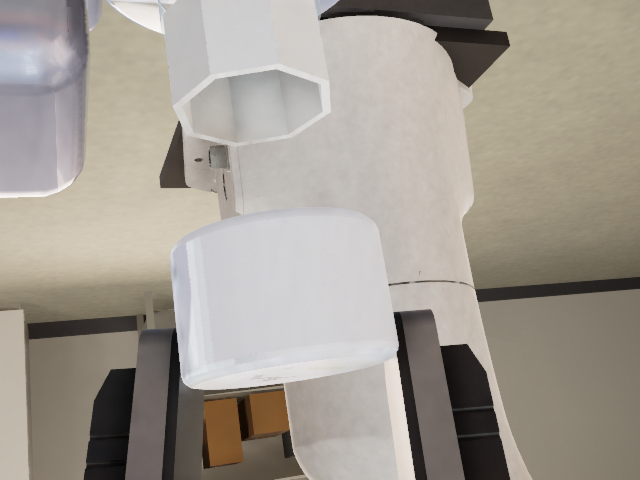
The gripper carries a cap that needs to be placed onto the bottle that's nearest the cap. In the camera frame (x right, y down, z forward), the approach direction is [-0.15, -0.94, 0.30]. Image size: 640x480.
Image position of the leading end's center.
(274, 238)
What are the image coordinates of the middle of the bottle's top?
(256, 109)
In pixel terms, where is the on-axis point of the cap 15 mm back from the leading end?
(287, 331)
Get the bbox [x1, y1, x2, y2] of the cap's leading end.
[169, 203, 376, 265]
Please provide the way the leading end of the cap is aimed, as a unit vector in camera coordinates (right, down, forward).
[-0.15, -0.95, 0.26]
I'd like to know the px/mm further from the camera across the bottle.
2.8
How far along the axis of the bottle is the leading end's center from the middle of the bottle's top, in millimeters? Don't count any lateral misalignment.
23.1 mm
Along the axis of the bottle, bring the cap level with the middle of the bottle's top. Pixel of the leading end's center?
(255, 109)
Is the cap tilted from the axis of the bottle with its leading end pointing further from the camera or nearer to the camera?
nearer
